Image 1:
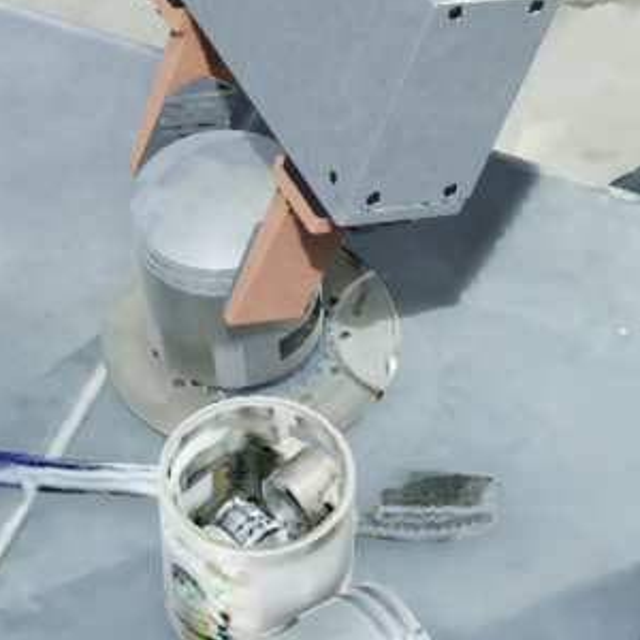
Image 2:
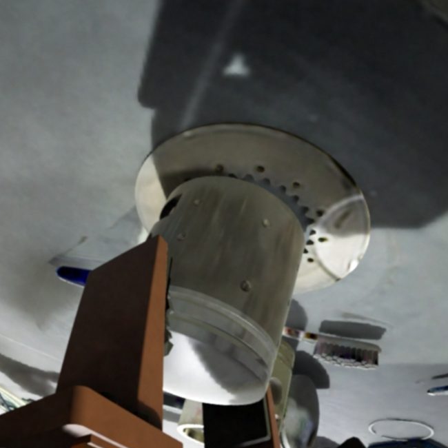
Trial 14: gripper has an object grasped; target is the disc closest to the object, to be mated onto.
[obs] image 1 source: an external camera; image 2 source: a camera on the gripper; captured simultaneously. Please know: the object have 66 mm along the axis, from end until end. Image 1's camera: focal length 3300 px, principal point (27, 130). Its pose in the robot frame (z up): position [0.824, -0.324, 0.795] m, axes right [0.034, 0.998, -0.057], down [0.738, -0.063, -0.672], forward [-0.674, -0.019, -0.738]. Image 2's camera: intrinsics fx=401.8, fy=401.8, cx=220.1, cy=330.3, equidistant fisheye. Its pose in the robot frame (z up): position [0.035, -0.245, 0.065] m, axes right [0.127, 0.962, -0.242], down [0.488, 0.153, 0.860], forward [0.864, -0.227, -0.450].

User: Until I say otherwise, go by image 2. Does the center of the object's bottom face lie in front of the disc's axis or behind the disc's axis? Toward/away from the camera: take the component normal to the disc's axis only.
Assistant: In front

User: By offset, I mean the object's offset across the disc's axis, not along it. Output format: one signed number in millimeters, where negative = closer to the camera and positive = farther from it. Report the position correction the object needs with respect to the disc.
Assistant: 1.2

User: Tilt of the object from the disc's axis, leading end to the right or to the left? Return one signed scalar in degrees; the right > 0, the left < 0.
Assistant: 3

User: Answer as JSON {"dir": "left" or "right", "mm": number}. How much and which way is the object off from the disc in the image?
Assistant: {"dir": "left", "mm": 5.1}

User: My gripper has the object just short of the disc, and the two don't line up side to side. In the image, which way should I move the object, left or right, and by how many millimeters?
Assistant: Right, 5.1 mm

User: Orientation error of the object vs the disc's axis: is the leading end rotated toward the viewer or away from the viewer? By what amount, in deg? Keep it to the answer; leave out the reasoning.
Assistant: 2° toward

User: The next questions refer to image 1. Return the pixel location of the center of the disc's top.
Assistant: (249, 334)

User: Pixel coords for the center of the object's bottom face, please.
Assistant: (234, 317)

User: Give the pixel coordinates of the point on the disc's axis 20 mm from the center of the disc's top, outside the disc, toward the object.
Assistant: (249, 295)

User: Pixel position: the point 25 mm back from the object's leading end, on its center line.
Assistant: (229, 268)

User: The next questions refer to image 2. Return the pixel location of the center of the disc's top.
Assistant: (248, 226)

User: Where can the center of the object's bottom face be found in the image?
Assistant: (233, 231)

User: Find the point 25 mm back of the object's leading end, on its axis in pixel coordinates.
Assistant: (213, 282)

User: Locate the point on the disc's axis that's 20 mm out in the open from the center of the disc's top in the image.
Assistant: (237, 264)

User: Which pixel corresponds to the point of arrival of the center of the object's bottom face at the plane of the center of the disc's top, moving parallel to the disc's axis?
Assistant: (236, 220)

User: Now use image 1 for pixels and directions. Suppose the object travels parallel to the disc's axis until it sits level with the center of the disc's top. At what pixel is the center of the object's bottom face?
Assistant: (235, 329)

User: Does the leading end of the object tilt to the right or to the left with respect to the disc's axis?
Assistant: Right
